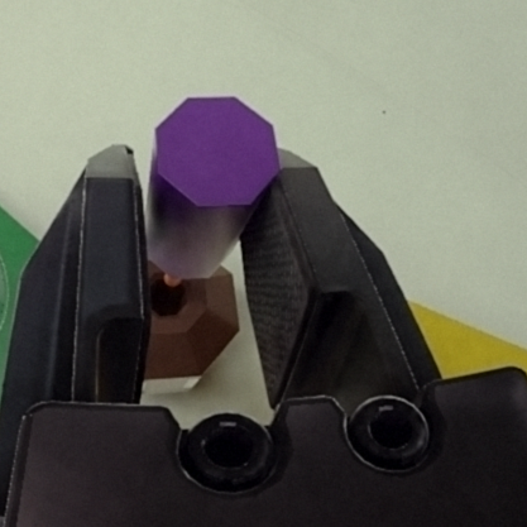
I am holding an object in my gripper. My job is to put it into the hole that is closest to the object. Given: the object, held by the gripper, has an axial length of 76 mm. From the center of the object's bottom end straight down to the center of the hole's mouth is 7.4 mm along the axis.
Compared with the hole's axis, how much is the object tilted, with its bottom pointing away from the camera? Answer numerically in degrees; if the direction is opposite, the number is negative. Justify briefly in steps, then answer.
If it were straight, the object would be seen about 19° from end-on
It's seen about 15° from end-on
Its tail end leans 19 - 15 = 4° towards the camera, so its bottom points away from the camera
Final answer: 4
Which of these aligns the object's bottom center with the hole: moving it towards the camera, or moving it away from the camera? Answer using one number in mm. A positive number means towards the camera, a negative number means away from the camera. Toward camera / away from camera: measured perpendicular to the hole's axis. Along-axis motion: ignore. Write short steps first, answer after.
Bottom at (172, 279), hole at (167, 295)
Gap along the axis ≈ 7.4 mm
Pushed straight in, it lands at (170, 288)
Its miss has a component of 7.6 px away from the camera
Scale that way ≈ 3.36 px/mm
Offset = 7.6 / 3.36 = 2.3 mm
Final answer: 2.3
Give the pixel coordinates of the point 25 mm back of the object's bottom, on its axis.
(182, 252)
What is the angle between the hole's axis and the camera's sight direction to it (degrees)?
18
